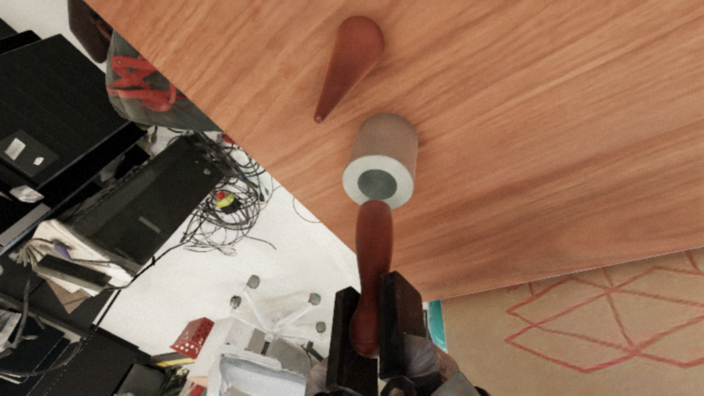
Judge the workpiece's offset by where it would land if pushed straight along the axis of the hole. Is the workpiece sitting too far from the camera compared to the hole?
Yes
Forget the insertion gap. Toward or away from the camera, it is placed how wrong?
Too far away from the camera
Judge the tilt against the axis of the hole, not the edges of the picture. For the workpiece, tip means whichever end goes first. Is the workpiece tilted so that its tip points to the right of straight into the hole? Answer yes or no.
no
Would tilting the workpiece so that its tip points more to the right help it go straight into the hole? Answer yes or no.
yes
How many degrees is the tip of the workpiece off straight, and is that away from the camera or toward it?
3°, away from the camera
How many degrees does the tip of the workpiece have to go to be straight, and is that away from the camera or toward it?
3°, toward the camera
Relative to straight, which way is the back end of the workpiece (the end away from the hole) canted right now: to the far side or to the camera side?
Camera side
